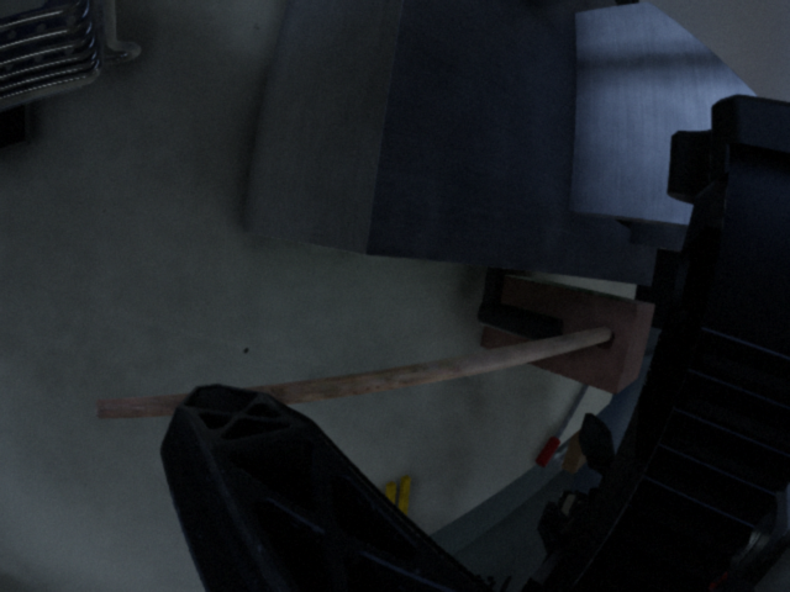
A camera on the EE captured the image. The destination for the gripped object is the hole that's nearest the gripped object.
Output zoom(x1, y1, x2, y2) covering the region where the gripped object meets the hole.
zoom(570, 280, 700, 410)
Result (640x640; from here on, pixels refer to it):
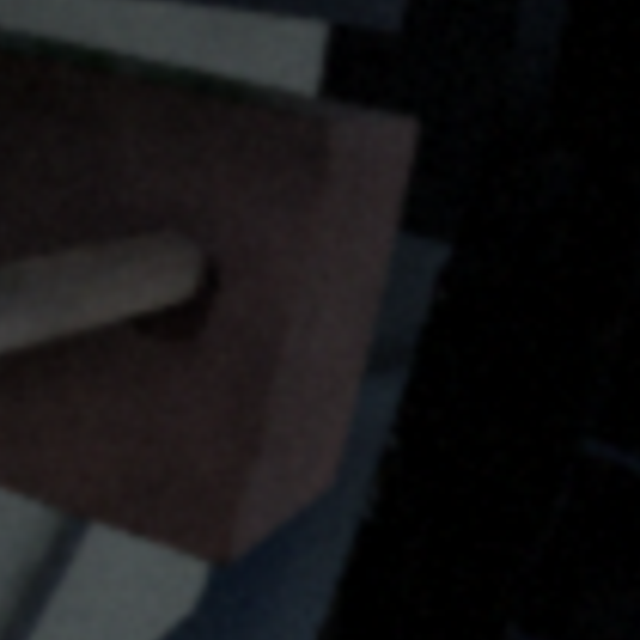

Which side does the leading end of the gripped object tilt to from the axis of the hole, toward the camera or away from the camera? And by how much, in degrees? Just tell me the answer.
toward, 5 degrees

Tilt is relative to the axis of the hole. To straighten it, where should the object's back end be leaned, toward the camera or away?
It should be leaned toward the camera.
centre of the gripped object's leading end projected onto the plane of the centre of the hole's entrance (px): (184, 262)
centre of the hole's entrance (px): (169, 290)

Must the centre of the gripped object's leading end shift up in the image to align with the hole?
no

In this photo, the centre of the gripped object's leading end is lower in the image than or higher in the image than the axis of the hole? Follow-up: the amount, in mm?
higher, 3 mm
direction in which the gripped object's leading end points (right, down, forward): [0.82, -0.01, 0.57]
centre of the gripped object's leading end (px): (173, 265)

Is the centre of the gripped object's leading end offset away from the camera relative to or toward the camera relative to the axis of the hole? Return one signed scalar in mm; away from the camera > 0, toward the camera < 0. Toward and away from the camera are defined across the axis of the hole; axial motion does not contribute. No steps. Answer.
-3

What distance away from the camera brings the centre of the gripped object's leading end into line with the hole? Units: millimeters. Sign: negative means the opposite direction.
3

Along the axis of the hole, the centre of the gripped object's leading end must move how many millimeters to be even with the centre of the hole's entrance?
Unclear at this size: roughly 0 to 10 mm. A closer look would settle it.
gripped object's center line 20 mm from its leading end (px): (108, 282)
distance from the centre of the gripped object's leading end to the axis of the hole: 4 mm
